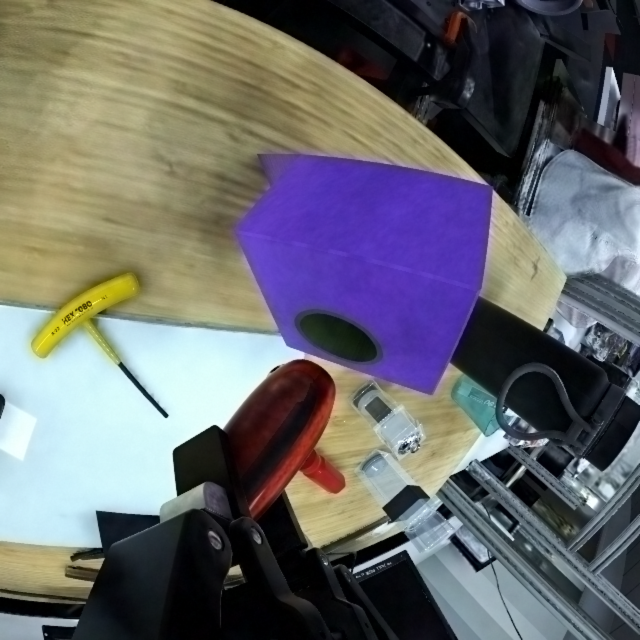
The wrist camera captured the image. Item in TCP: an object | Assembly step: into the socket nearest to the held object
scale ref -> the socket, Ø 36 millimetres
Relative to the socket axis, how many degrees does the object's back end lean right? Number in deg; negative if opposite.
-8.6

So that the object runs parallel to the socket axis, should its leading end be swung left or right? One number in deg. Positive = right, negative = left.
-8.6

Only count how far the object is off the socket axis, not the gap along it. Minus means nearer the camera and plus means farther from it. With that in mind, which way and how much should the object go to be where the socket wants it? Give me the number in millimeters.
-6.2 mm

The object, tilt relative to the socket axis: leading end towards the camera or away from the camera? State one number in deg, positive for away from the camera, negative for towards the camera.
5.7

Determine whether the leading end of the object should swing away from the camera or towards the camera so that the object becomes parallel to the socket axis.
Towards

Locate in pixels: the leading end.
(317, 370)

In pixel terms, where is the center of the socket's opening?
(337, 339)

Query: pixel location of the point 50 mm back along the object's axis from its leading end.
(247, 466)

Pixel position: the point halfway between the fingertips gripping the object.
(230, 463)

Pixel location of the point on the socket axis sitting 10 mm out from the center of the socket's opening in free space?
(328, 359)

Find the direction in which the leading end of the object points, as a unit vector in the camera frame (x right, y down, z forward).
[0.53, -0.67, 0.52]

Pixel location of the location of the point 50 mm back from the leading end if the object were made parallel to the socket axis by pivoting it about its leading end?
(264, 476)

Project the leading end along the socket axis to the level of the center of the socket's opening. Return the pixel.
(331, 342)
